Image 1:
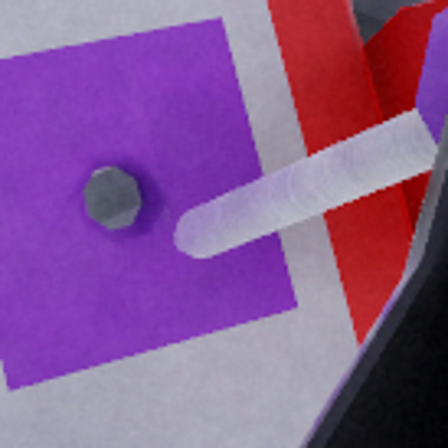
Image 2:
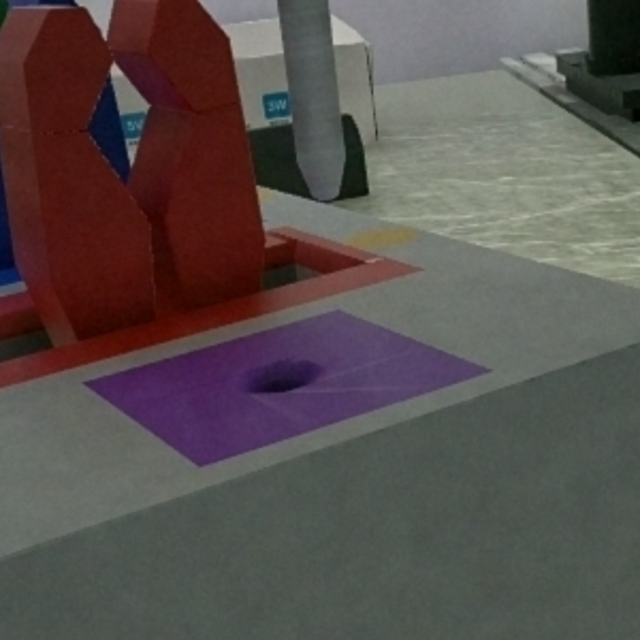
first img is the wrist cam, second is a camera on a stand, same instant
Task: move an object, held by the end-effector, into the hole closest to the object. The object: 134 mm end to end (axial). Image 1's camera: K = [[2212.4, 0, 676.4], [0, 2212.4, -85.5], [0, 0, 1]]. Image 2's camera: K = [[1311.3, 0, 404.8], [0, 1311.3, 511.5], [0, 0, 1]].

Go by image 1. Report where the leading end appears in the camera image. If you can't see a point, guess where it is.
(186, 239)
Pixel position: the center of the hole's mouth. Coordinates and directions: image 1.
(120, 194)
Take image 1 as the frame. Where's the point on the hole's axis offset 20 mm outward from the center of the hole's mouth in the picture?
(197, 160)
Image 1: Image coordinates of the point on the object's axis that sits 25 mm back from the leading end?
(283, 197)
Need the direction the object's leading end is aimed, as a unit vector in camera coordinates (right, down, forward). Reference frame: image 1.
[-0.53, 0.27, 0.80]
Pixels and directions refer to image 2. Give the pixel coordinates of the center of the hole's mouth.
(279, 377)
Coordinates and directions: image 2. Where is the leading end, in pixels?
(325, 197)
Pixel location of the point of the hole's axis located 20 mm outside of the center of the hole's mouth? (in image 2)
(249, 195)
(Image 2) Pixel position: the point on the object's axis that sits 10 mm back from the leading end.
(314, 99)
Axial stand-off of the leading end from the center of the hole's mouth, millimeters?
18.6 mm
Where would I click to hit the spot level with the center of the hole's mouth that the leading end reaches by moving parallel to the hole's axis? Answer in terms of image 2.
(349, 365)
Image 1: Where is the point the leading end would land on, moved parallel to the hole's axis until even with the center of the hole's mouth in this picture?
(114, 266)
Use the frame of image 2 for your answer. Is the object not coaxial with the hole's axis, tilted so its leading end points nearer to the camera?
No
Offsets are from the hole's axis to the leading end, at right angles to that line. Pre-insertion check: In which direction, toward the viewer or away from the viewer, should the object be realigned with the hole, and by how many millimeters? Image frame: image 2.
Toward the viewer, 0.7 mm
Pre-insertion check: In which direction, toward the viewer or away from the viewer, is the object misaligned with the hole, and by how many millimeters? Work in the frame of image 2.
Away from the viewer, 0.7 mm
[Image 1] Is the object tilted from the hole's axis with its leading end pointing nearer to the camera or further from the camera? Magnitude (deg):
Further, 3.4°
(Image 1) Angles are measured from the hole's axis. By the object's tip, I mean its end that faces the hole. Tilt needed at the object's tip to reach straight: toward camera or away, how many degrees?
Toward, 3.4°
